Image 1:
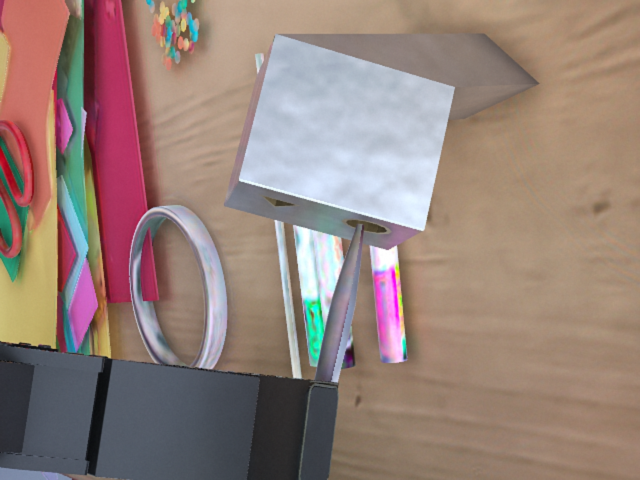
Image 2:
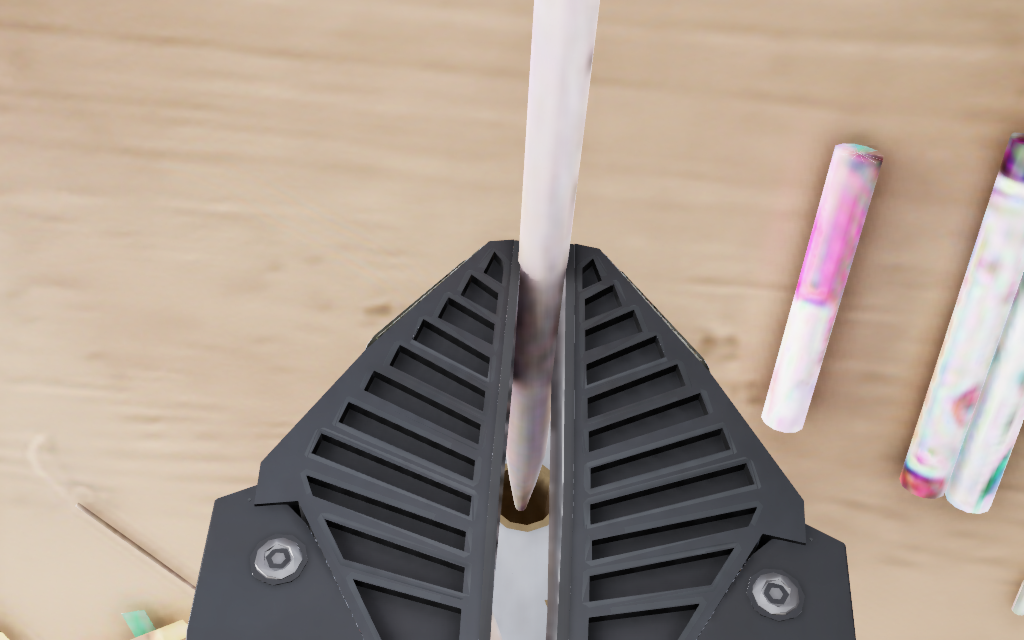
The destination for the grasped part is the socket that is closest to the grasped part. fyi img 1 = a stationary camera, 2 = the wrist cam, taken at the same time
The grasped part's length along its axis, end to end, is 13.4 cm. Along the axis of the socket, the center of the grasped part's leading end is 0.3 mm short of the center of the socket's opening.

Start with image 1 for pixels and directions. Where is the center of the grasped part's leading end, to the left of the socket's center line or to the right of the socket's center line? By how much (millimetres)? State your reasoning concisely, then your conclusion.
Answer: Leading end at (360, 224), socket at (366, 226)
Gap along the axis ≈ 0.3 mm
Pushed straight in, it lands at (360, 223)
Its miss has a component of 5.9 px left
Scale that way ≈ 3.56 px/mm
Offset = 5.9 / 3.56 = 1.7 mm
Answer: 1.7 mm left

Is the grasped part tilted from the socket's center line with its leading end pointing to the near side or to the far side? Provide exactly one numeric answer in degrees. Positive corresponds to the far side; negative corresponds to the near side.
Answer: +1

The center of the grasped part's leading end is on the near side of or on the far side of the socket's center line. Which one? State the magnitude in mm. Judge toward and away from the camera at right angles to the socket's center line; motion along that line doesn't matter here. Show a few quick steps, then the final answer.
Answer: Image 1: leading end at (360, 224), socket at (366, 226)
Image 2: leading end at (520, 505), socket at (523, 494)
Let g be the gap along the axis, d the offset away from image 1's camera, and s the offset to the right in image 1
s ≈ -1.7 mm
In image 1 it looks -0.1 mm out along the axis: 0.98 g + 0.22 d = -0.1
In image 2 it looks -0.4 mm across the axis (right is positive): 0.79 d - 0.61 s = -0.4
Solving: g = 0.3 mm, d = -1.8 mm
Answer: 1.8 mm to the near side
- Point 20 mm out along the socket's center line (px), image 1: (350, 294)
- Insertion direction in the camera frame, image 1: [0.22, -0.95, 0.20]
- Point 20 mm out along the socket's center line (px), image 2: (530, 442)
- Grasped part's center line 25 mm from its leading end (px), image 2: (526, 439)
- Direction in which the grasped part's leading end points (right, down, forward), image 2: [-0.03, 0.57, 0.82]
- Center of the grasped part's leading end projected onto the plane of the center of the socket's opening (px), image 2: (520, 506)
